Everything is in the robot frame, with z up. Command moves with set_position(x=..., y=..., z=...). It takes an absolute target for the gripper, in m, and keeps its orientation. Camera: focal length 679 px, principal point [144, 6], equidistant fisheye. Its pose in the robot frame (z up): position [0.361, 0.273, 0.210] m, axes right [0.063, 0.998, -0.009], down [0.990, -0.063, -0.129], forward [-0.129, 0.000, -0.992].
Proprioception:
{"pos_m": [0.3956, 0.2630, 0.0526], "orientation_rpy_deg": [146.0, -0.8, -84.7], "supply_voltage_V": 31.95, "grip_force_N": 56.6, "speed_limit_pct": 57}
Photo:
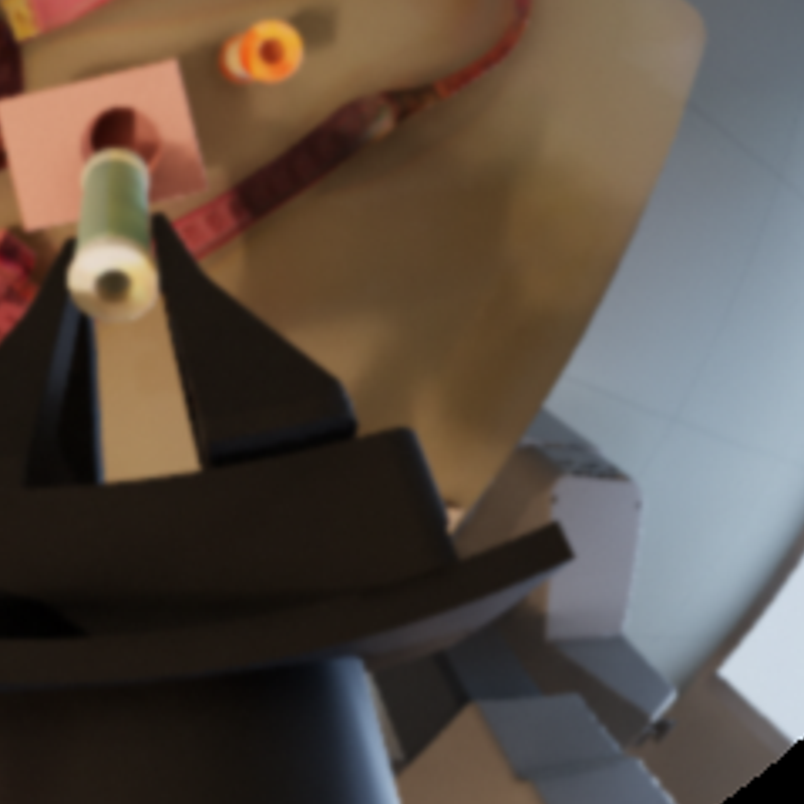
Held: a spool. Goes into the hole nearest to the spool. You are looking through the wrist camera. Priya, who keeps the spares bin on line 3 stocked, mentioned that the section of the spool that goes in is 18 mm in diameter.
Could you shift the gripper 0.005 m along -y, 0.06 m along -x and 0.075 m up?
set_position(x=0.3356, y=0.2580, z=0.1276)

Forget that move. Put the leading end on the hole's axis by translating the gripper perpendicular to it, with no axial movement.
set_position(x=0.3882, y=0.2643, z=0.0526)
